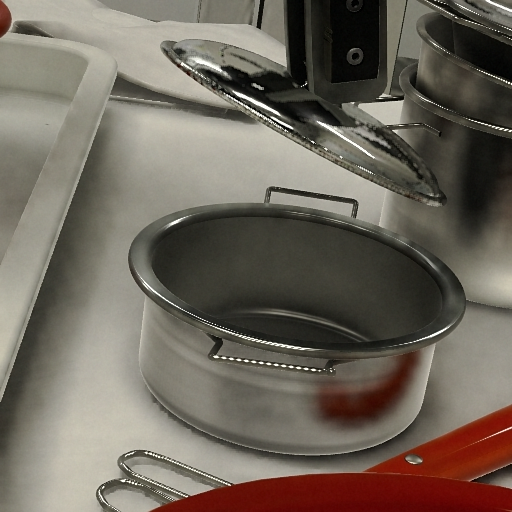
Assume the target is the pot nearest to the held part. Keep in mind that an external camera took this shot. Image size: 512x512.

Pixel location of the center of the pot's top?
(298, 267)
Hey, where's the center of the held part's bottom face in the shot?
(302, 126)
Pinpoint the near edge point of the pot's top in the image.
(287, 346)
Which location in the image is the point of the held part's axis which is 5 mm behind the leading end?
(310, 111)
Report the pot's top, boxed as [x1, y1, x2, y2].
[129, 201, 466, 351]
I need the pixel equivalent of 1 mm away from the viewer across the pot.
1.4
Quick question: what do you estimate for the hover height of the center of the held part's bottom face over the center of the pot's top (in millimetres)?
38.5
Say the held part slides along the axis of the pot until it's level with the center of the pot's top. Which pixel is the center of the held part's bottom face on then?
(283, 245)
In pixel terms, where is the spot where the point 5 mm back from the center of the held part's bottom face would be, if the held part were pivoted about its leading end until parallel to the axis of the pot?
(304, 110)
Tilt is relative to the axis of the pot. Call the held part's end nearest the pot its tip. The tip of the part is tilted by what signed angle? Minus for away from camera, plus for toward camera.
+12°
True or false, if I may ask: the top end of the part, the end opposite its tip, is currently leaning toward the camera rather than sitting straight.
False
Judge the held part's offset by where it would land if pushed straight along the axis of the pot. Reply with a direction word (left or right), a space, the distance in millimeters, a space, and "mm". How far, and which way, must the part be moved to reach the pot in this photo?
right 5.5 mm
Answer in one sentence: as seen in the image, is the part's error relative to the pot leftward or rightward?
Its error is leftward.
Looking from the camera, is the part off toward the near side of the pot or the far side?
Far side
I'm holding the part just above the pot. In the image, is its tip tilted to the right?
No
